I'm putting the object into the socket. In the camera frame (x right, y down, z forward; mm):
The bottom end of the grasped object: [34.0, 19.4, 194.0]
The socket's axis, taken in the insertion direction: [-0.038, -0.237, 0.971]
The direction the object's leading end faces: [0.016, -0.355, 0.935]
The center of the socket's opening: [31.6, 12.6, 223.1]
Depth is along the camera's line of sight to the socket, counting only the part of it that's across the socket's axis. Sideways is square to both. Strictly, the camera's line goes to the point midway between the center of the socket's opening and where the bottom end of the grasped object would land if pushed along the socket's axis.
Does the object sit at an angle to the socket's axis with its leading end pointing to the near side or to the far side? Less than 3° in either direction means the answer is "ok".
Near side
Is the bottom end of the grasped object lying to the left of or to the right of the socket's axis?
Right
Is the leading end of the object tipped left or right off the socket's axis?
Right
